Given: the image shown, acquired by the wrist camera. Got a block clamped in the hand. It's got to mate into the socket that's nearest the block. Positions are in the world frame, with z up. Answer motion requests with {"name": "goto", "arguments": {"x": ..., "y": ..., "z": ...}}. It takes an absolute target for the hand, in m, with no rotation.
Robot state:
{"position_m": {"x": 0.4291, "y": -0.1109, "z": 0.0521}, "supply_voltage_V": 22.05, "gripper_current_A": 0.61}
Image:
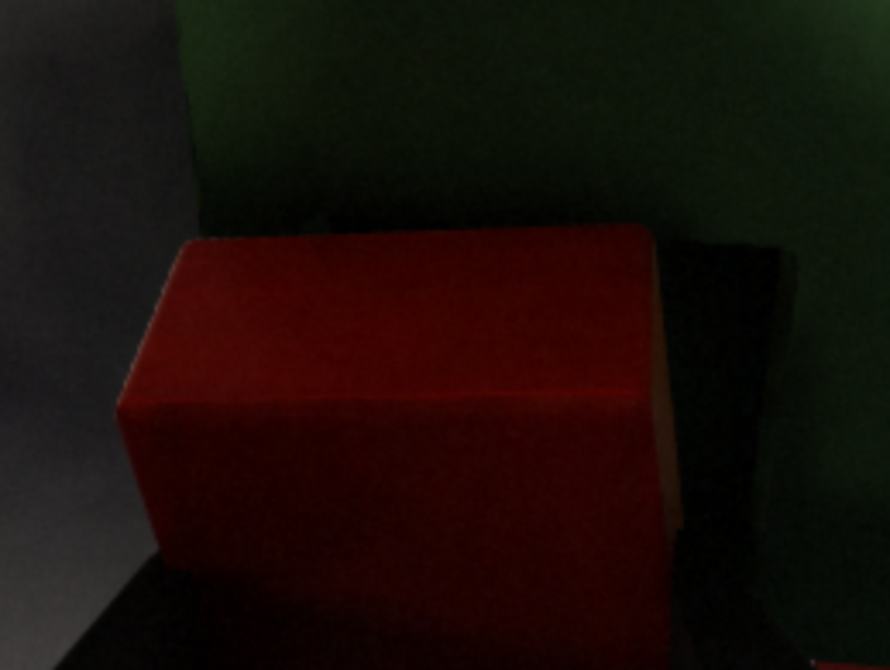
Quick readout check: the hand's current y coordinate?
-0.1109

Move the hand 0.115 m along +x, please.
{"name": "goto", "arguments": {"x": 0.5441, "y": -0.1109, "z": 0.0521}}

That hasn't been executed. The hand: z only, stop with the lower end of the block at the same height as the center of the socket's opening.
{"name": "goto", "arguments": {"x": 0.4291, "y": -0.1109, "z": 0.0480}}
